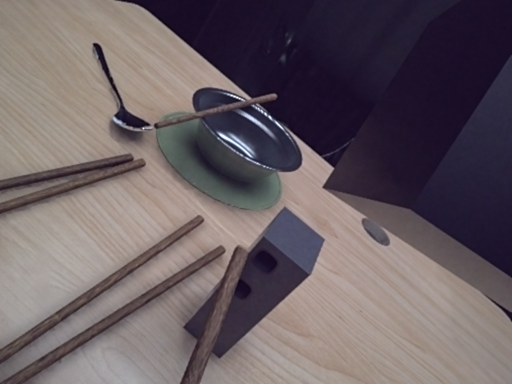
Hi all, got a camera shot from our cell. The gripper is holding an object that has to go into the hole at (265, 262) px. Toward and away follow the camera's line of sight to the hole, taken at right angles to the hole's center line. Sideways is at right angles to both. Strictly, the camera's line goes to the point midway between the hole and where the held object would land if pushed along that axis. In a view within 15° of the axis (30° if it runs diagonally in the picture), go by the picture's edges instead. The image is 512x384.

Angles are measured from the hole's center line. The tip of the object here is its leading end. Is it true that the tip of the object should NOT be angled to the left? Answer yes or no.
yes

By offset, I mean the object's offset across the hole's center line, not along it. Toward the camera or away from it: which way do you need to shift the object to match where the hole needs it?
Away

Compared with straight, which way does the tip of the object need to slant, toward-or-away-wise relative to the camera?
Away from the camera

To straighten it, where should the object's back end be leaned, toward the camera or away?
It should be leaned toward the camera.

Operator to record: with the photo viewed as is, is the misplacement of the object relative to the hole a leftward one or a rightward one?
Leftward

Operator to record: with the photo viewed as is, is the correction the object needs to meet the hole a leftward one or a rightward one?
Rightward
